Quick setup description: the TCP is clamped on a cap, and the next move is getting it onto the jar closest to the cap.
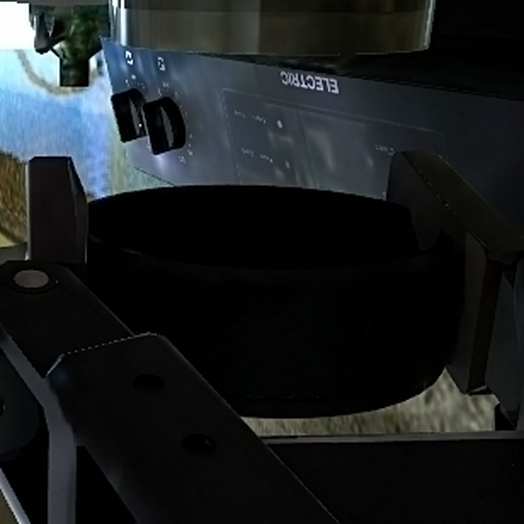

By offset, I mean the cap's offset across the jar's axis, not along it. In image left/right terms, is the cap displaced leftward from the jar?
Yes
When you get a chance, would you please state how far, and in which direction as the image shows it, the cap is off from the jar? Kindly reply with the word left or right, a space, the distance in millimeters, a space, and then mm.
left 1 mm
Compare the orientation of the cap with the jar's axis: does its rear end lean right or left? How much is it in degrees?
0°
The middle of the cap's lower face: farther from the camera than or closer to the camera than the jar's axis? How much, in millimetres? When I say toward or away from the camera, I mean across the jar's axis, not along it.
Hard to tell from this view: somewhere between 19 mm closer and 0 mm. I'd look again from closer, or from another side.
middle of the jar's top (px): [265, 44]
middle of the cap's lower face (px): [254, 219]
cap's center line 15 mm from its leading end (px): [250, 318]
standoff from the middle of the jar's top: 25 mm
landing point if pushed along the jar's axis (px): [260, 51]
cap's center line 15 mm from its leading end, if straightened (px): [250, 318]
